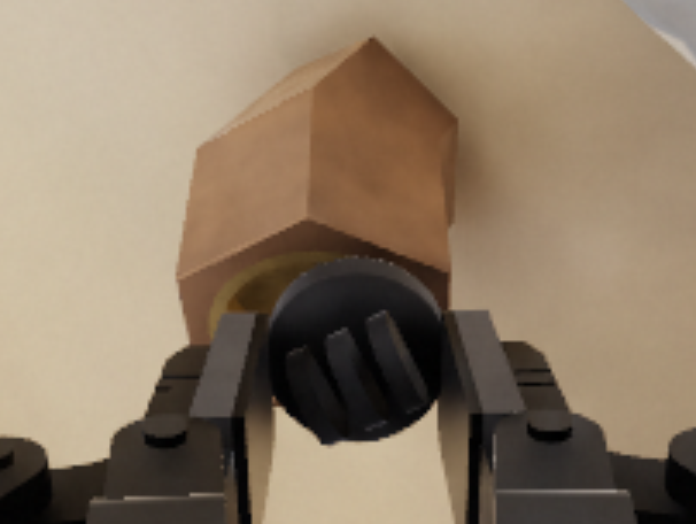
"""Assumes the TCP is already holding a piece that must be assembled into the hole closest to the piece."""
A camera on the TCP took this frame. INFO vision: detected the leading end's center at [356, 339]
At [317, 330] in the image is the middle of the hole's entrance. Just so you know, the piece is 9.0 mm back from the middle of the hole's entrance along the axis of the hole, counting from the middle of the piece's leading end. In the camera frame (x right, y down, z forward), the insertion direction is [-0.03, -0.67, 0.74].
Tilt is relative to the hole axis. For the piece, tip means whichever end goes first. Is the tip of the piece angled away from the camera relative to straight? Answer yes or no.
yes
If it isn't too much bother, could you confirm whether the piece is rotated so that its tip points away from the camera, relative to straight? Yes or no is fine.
Yes
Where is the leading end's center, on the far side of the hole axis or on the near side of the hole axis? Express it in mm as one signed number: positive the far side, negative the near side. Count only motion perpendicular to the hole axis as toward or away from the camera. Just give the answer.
-8
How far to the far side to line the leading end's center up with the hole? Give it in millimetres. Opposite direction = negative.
8
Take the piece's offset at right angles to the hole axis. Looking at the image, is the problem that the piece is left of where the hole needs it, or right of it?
It's right of it.
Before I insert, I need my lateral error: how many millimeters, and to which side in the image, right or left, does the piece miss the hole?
6 mm, right
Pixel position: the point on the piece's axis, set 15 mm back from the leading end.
[357, 382]
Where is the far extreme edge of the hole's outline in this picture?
[317, 391]
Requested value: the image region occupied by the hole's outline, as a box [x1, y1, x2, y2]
[222, 262, 411, 390]
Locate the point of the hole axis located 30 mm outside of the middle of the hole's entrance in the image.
[314, 483]
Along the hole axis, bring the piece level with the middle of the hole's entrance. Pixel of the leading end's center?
[356, 296]
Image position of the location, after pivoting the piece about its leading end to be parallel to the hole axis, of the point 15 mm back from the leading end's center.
[357, 417]
